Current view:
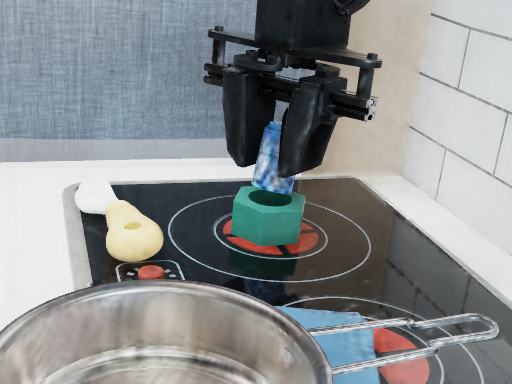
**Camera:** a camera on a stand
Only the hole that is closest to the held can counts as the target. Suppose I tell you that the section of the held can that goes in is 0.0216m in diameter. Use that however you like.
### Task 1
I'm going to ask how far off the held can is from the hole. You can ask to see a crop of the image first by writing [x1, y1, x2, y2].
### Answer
[220, 130, 320, 230]
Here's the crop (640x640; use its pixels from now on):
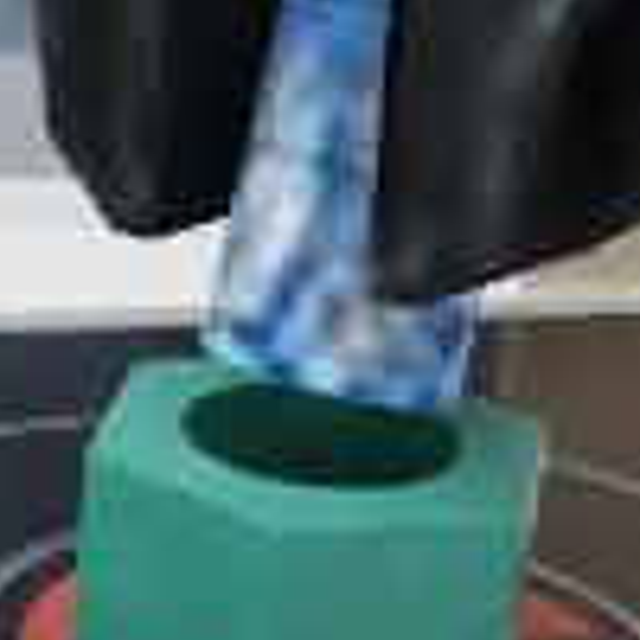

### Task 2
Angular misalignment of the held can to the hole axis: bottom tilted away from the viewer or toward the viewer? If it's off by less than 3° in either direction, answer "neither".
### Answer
toward

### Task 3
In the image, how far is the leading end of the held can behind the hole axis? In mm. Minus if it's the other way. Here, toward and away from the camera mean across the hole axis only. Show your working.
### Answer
Bottom at (325, 377), hole at (321, 433)
Gap along the axis ≈ 5.0 mm
Pushed straight in, it lands at (319, 433)
Its miss has a component of 0.2 px toward the viewer
Scale that way ≈ 4.48 px/mm
Offset = 0.2 / 4.48 = 0.0 mm
=> 0.0

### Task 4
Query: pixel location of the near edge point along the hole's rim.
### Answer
(316, 487)

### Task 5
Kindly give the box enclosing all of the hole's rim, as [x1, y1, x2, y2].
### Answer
[180, 381, 462, 489]

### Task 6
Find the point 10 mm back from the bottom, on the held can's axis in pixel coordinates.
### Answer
(355, 260)

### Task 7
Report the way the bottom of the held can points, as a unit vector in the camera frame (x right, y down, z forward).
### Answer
[-0.24, 0.96, 0.14]

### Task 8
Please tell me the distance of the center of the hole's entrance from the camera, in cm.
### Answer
36.2 cm

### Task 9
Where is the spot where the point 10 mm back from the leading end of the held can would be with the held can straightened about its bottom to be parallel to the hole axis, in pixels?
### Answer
(337, 263)

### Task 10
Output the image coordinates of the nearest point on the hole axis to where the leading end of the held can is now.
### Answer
(327, 377)
